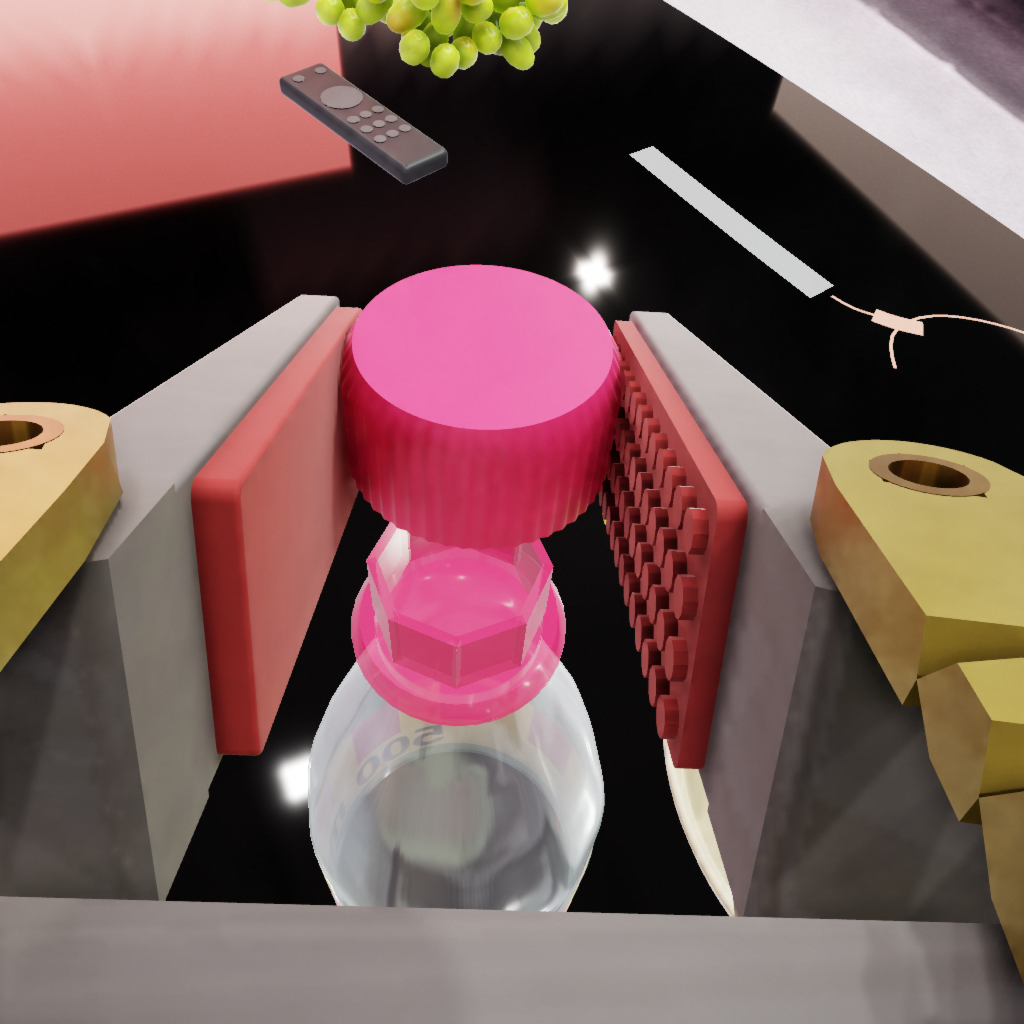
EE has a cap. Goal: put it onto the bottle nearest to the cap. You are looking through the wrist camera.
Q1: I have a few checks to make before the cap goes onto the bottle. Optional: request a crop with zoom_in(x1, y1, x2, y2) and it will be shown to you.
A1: zoom_in(210, 270, 730, 790)
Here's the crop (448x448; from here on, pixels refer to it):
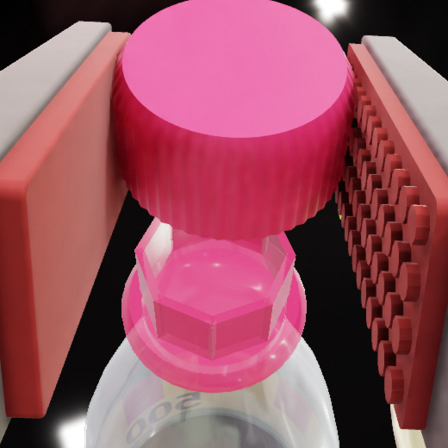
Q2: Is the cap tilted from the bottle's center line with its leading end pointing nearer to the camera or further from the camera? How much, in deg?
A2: nearer, 5 degrees
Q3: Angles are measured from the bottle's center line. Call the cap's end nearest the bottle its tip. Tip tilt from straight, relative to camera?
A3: 5° toward the camera.
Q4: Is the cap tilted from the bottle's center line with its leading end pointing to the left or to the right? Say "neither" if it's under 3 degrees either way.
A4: neither
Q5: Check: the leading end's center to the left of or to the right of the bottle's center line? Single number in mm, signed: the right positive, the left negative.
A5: 2
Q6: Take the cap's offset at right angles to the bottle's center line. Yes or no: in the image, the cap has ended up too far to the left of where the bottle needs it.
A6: No
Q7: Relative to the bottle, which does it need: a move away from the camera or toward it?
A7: toward
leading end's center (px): [231, 153]
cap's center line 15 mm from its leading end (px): [235, 66]
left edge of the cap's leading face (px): [119, 150]
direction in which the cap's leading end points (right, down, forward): [-0.06, 0.66, 0.75]
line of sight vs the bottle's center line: 33 degrees
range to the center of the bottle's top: 12.0 cm
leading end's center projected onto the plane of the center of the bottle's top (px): [228, 239]
